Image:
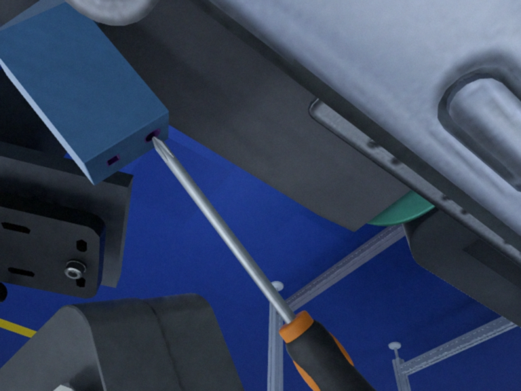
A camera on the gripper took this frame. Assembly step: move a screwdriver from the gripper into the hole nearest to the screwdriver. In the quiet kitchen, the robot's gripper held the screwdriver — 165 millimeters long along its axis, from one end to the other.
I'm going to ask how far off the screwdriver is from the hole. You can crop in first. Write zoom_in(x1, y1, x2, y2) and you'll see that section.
zoom_in(130, 110, 230, 210)
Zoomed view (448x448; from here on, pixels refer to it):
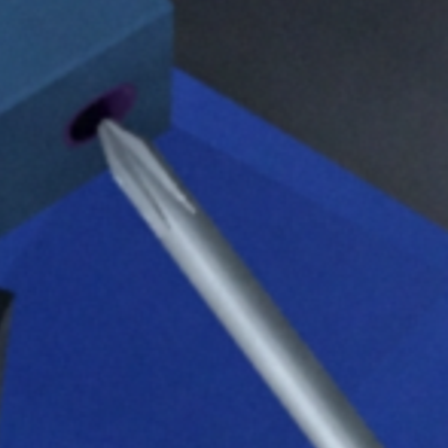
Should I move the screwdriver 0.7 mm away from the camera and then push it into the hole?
No. Swing the screwdriver's back end 2° right and 2° away from the camera, pivoting on its leading end. Then make that move, and guide it straight in.
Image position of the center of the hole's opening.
(100, 115)
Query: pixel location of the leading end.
(105, 123)
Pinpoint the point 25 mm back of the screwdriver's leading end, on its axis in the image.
(289, 367)
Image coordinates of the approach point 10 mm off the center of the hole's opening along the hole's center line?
(177, 209)
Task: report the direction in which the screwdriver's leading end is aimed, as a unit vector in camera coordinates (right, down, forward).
[-0.61, -0.78, 0.15]
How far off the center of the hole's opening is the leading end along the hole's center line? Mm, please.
1.0 mm
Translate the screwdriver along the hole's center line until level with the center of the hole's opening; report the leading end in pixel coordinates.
(97, 113)
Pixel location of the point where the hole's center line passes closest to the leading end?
(108, 125)
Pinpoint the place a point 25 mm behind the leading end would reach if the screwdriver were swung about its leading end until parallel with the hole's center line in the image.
(301, 360)
